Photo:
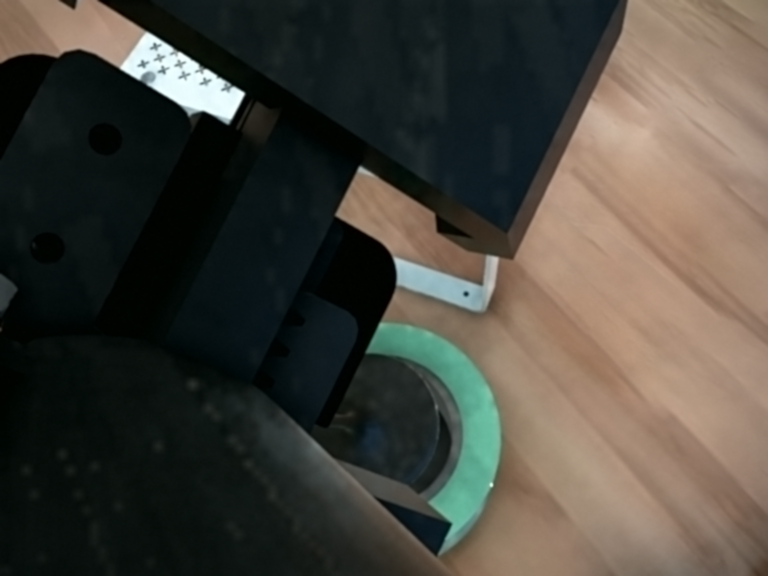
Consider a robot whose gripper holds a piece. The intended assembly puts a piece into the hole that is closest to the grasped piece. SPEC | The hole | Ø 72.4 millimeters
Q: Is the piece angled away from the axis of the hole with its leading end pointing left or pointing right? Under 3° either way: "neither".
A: Right
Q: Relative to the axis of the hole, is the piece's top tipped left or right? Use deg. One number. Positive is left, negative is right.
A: 11
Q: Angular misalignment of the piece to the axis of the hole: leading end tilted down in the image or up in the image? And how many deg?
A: Up, 13°
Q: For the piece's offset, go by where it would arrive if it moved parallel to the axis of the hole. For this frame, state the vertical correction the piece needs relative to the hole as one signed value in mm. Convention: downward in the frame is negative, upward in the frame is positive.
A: -0.9 mm
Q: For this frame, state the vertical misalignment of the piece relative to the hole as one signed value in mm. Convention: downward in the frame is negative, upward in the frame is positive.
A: +0.9 mm
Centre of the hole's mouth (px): [380, 432]
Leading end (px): [369, 424]
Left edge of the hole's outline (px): [309, 433]
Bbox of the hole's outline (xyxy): [310, 364, 452, 506]
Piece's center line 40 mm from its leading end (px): [343, 421]
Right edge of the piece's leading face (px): [439, 422]
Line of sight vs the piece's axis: 17°
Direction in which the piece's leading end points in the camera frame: [0.27, 0.21, 0.94]
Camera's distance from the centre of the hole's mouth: 35.8 cm
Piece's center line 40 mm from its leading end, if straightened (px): [360, 400]
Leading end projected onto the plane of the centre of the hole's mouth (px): [372, 430]
